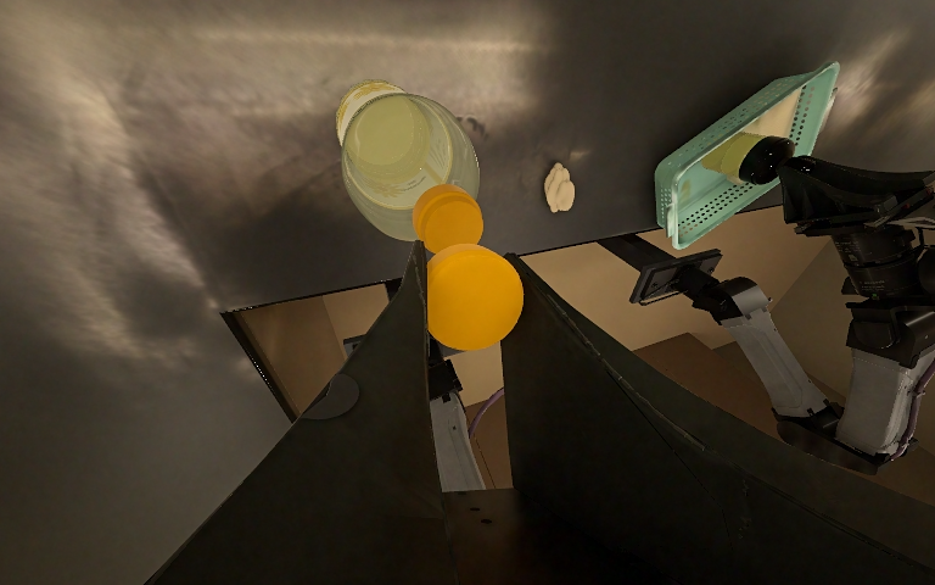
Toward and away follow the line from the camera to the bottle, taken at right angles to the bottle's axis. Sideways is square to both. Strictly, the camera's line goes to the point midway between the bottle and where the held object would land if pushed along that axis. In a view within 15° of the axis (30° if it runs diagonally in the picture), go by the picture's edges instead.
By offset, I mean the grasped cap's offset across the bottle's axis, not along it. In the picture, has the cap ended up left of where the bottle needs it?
Yes
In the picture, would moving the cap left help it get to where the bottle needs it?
No
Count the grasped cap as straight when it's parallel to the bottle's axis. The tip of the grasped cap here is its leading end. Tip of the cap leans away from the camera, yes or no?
Yes
